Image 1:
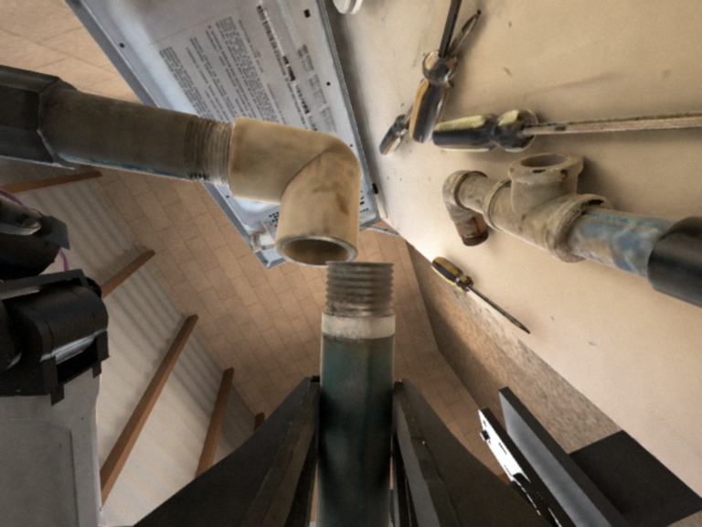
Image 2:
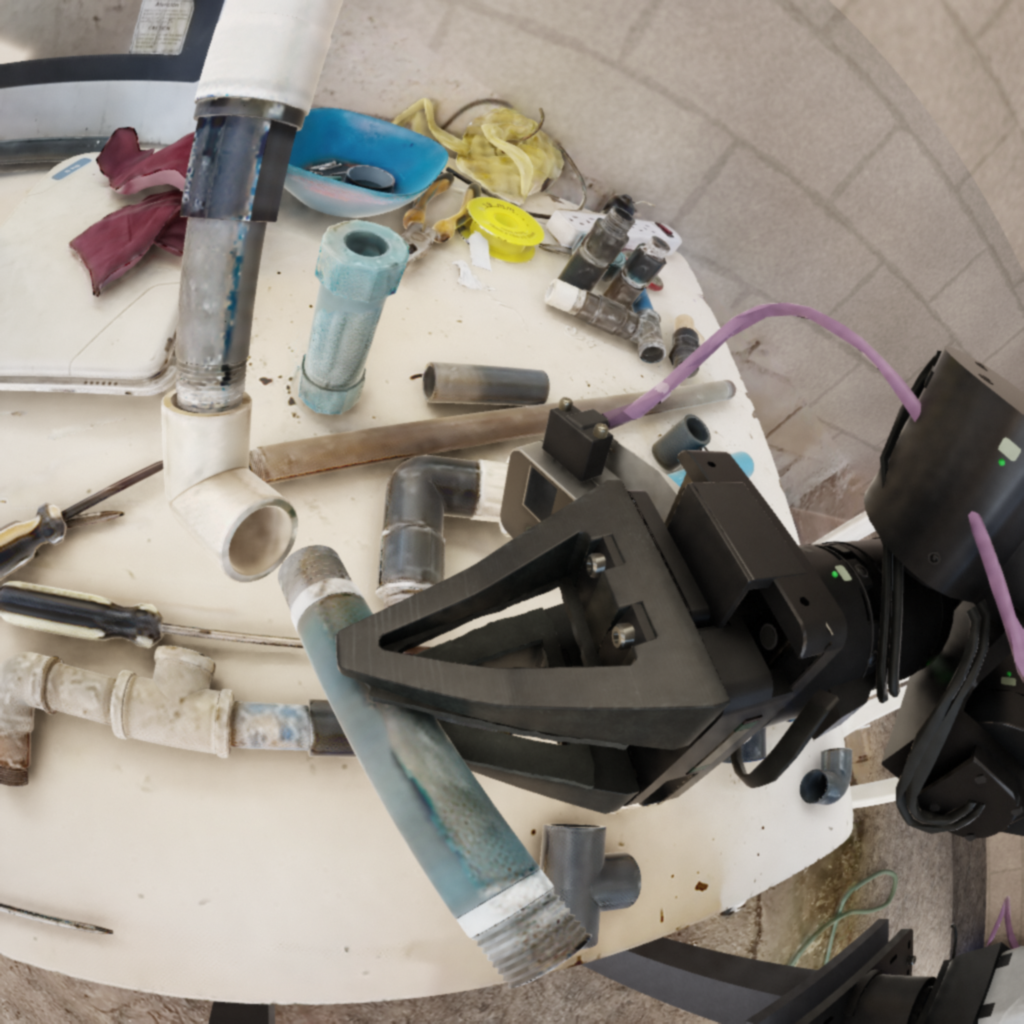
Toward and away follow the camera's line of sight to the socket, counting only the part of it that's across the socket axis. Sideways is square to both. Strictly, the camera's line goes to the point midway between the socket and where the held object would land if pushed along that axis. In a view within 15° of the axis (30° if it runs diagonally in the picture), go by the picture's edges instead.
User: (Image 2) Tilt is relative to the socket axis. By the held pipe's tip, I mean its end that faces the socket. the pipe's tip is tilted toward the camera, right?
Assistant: no

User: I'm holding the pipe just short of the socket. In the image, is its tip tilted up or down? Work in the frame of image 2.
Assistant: Up

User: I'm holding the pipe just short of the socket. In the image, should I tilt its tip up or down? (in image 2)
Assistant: Down

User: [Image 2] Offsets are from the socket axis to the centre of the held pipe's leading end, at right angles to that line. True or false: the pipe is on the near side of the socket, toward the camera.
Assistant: False
